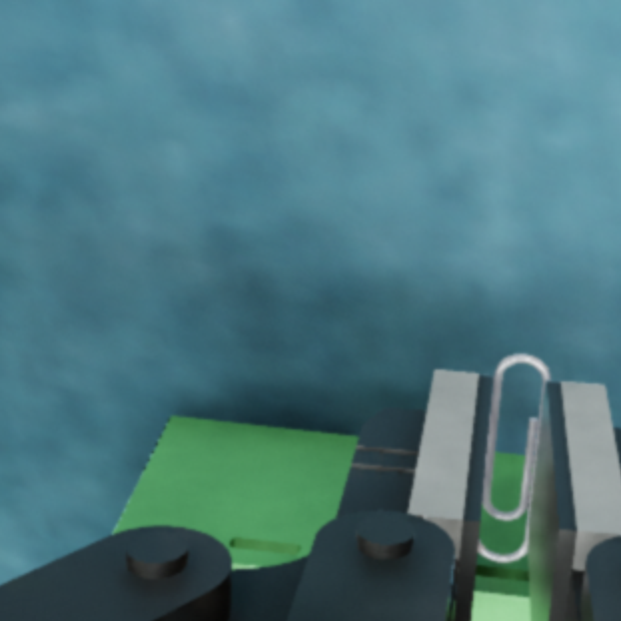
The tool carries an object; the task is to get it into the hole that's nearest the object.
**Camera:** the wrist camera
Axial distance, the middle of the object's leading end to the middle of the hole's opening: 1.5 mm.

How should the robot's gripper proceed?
Turn the object 5° counterclockwise, as seen from its rear end. Then push it straight in.
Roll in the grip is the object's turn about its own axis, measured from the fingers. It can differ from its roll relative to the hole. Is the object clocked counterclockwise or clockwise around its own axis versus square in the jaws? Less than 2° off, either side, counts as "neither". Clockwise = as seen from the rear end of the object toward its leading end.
Clockwise
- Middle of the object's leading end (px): [498, 561]
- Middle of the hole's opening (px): [497, 572]
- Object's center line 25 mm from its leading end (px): [517, 384]
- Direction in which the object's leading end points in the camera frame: [-0.07, 0.90, 0.44]
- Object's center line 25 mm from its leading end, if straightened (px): [520, 383]
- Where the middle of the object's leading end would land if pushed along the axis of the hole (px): [497, 571]
